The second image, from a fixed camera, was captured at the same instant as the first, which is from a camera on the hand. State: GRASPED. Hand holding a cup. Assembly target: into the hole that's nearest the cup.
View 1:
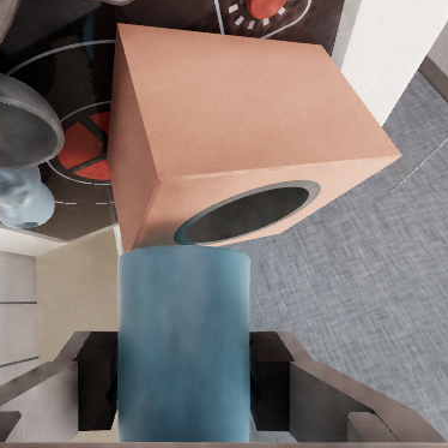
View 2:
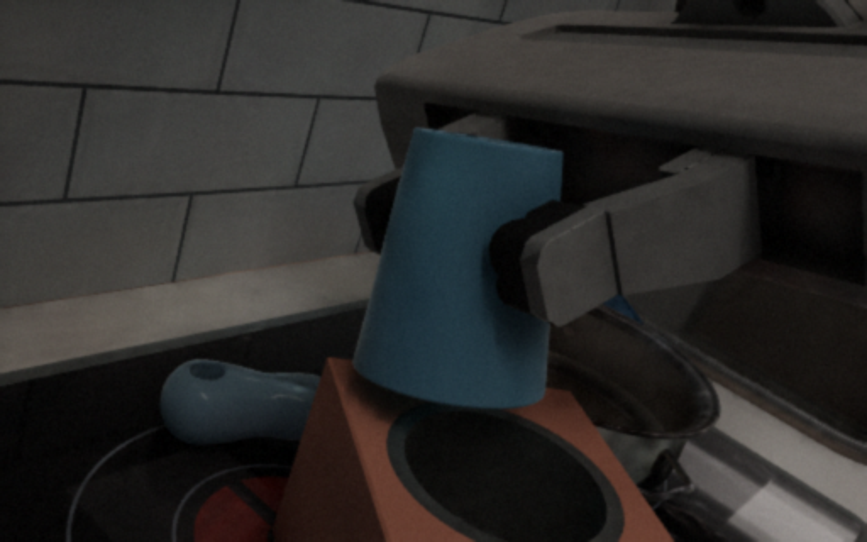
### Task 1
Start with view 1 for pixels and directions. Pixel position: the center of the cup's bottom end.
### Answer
(183, 260)
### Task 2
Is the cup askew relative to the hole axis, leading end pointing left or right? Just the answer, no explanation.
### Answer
right
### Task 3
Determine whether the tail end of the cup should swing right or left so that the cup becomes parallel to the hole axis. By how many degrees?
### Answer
right, 15.2°
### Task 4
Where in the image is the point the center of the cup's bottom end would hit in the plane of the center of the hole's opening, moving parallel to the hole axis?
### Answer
(177, 238)
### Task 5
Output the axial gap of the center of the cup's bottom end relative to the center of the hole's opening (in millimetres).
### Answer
8 mm
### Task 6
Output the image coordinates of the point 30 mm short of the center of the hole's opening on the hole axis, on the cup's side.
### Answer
(281, 310)
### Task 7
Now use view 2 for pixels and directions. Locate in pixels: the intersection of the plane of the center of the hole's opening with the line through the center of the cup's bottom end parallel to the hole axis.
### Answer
(437, 405)
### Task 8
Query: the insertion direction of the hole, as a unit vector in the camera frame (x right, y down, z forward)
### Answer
[-0.31, 0.88, 0.37]
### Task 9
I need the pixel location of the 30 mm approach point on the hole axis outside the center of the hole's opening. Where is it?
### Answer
(558, 349)
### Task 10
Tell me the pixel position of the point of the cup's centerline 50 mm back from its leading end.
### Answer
(486, 149)
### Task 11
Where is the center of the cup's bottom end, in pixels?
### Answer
(448, 376)
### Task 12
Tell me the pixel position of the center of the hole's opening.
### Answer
(506, 473)
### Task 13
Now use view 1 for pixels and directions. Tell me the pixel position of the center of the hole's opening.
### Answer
(245, 218)
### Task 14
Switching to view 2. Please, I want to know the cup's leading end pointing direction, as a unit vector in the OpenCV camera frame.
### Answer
[-0.16, 0.97, 0.17]
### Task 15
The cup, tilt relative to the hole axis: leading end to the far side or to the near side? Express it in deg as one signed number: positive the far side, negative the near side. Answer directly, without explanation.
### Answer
-10.5
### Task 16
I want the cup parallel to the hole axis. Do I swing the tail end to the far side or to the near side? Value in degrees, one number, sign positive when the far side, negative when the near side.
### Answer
-10.5
